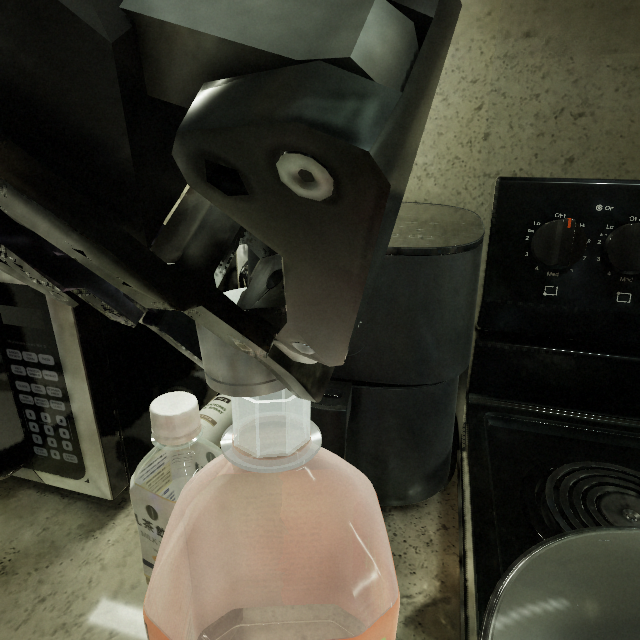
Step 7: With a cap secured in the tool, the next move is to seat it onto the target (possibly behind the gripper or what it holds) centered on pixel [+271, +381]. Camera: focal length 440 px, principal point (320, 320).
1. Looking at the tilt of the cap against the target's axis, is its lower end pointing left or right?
right
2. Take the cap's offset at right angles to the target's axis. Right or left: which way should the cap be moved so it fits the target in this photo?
right
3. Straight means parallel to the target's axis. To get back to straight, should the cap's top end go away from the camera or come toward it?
Away
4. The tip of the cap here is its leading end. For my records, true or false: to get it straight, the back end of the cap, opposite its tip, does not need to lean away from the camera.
False
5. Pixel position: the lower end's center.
(257, 370)
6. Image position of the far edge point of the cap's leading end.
(256, 347)
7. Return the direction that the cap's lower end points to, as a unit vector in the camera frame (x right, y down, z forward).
[0.08, 0.91, 0.42]
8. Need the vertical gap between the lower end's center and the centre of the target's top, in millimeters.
4.1 mm
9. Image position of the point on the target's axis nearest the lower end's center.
(270, 370)
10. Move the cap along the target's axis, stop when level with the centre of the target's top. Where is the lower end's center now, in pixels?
(257, 382)
